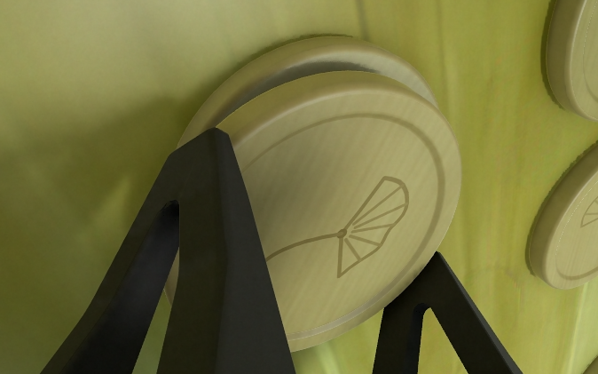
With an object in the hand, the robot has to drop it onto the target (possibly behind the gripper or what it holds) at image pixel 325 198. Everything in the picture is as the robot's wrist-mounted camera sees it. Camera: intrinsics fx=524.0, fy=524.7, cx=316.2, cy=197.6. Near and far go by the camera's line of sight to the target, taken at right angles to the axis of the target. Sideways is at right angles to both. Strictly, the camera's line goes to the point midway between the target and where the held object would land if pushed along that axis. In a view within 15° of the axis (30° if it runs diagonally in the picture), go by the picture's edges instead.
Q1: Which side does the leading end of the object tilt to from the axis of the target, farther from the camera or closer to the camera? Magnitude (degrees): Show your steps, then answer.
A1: If it were straight, the object would be seen about 45° from end-on
It's seen about 46° from end-on
Its tail end leans 46 - 45 = 1° farther from the camera, so its leading end points closer to the camera
So: 1 degree closer
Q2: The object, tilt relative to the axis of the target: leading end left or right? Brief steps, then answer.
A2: Leading end at (313, 217)
10 mm back along its center line: (331, 242)
If it were straight, that would be at (333, 240)
The difference has a component of 2.3 px left
At about 4.28 px/mm, that's 2.3 / 4.28 = 0.5 mm
Its tail end leans asin(0.5 / 10) = 3° that way, so its leading end points right
So: right
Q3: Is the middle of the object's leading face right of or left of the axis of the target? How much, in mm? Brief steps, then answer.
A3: Leading end at (313, 217), target at (325, 198)
Gap along the axis ≈ 3.1 mm
Pushed straight on, it lands at (307, 211)
Its miss has a component of 22.1 px left
Scale that way ≈ 3.97 px/mm
Offset = 22.1 / 3.97 = 5.6 mm
So: 5.6 mm left
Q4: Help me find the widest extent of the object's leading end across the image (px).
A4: 317
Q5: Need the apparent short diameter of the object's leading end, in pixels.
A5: 224
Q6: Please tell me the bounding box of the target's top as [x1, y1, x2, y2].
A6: [174, 47, 445, 316]
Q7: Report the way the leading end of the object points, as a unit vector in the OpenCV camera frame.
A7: [-0.44, -0.55, 0.71]
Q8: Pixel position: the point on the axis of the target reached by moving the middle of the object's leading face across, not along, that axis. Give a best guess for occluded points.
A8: (331, 204)
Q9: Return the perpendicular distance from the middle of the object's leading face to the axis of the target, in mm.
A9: 5.7
